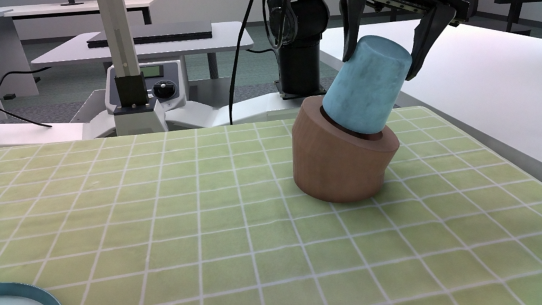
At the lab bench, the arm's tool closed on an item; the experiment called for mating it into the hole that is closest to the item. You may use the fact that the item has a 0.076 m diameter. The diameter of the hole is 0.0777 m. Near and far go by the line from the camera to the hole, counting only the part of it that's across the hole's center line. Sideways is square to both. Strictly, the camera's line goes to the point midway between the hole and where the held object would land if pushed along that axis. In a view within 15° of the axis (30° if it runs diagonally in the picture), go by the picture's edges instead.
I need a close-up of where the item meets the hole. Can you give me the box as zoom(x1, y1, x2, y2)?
zoom(270, 0, 440, 170)
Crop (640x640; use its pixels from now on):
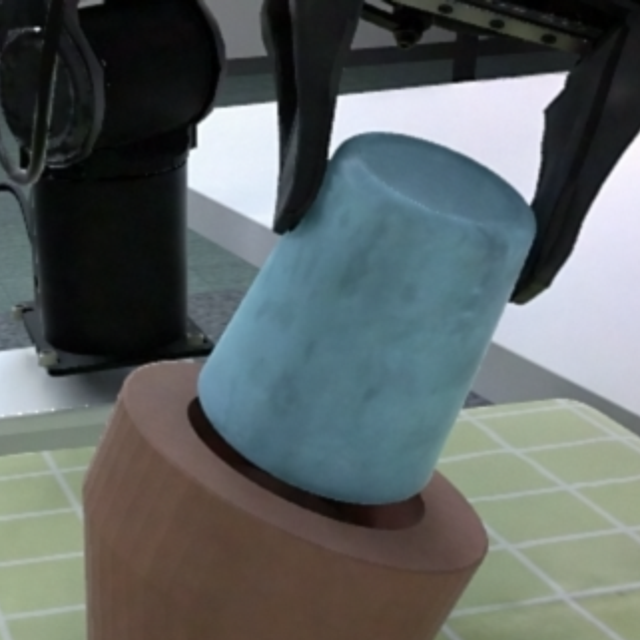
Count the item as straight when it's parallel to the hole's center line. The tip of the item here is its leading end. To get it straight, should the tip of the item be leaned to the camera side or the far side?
Lean it 12° to the camera side.
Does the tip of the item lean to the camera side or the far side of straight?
It leans to the far side, by 12°.
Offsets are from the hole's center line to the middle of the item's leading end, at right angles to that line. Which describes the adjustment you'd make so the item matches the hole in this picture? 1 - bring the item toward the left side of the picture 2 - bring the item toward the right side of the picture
2
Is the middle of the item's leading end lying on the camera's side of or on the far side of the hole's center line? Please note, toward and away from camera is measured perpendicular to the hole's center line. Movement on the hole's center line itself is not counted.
Far side
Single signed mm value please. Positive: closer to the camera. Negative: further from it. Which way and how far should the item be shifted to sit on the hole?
8.4
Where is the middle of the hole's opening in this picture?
(306, 457)
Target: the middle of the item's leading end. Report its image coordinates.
(315, 422)
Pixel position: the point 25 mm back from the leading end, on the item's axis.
(349, 355)
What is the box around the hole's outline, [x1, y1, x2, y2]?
[187, 392, 424, 530]
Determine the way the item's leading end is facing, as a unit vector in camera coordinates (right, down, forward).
[-0.26, 0.71, 0.65]
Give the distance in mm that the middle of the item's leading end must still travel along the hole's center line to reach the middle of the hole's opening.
8.1 mm
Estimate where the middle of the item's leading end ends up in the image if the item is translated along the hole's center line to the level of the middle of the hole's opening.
(303, 445)
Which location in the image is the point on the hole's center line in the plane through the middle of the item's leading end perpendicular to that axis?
(318, 434)
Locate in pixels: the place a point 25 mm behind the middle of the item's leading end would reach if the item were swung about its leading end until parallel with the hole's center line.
(352, 349)
